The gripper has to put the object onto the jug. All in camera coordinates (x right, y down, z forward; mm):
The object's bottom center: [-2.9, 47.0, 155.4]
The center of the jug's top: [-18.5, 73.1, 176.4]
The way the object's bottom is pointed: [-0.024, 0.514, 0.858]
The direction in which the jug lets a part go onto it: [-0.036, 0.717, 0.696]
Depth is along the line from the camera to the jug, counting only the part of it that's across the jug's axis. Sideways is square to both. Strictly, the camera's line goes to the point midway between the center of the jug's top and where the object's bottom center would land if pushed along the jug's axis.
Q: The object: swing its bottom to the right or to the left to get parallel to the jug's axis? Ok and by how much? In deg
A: left, 2 deg

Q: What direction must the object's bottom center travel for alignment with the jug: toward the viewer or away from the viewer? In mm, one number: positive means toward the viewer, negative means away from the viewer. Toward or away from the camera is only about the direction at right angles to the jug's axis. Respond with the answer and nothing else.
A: 2.2

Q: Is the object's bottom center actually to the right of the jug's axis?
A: yes

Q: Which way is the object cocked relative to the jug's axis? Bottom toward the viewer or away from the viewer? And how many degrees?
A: away, 15 deg
